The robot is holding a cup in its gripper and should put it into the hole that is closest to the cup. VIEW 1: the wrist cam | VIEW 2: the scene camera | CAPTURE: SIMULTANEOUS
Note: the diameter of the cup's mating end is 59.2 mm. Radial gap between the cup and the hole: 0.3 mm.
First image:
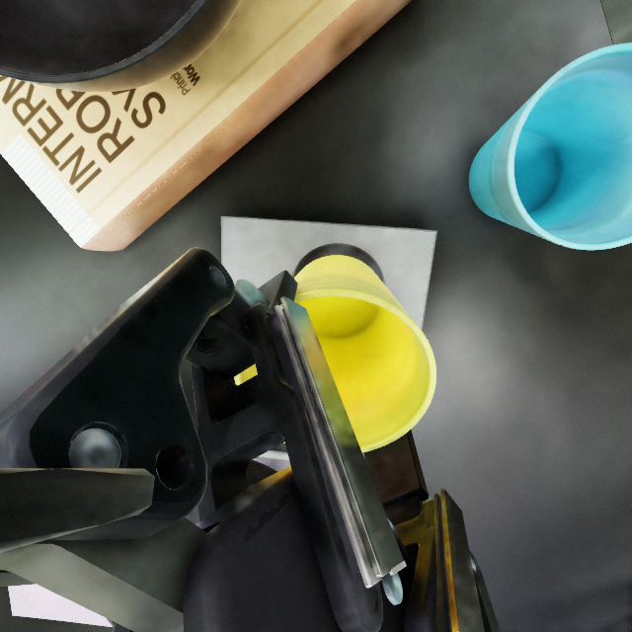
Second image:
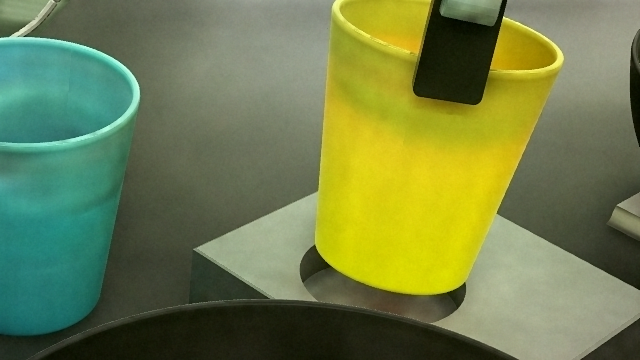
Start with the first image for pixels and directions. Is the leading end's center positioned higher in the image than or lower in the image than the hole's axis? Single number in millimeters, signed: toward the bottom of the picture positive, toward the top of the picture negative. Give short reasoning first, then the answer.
Leading end at (336,298), hole at (337,291)
Gap along the axis ≈ 6.2 mm
Pushed straight in, it lands at (336,296)
Its miss has a component of 4.8 px toward the bottom of the picture
Scale that way ≈ 1.57 px/mm
Offset = 4.8 / 1.57 = 3.1 mm
Answer: +3.1

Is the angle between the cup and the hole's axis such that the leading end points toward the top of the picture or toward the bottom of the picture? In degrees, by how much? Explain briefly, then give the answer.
Leading end at (336,298)
50 mm back along its center line: (336,338)
If it were straight, that would be at (334,321)
The difference has a component of 16.8 px toward the bottom of the picture
At about 1.99 px/mm, that's 16.8 / 1.99 = 8.4 mm
Its rear end leans asin(8.4 / 50) = 10° that way, so its leading end points toward the top of the picture
Answer: Up, 10°
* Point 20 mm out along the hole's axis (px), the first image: (336,298)
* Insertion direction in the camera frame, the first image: [0.07, -0.27, 0.96]
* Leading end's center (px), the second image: (390,259)
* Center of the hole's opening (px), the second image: (382,277)
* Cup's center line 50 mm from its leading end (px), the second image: (422,129)
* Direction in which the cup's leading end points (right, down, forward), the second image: [-0.20, 0.91, 0.37]
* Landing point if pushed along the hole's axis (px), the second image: (388,273)

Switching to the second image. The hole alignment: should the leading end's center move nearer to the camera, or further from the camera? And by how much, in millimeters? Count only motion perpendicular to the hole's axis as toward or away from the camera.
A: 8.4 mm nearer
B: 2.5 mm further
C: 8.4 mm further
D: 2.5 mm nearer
D

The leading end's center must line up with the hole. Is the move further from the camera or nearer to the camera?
Nearer

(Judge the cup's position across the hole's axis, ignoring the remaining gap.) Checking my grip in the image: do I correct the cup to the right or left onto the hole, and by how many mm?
Left, 1.8 mm
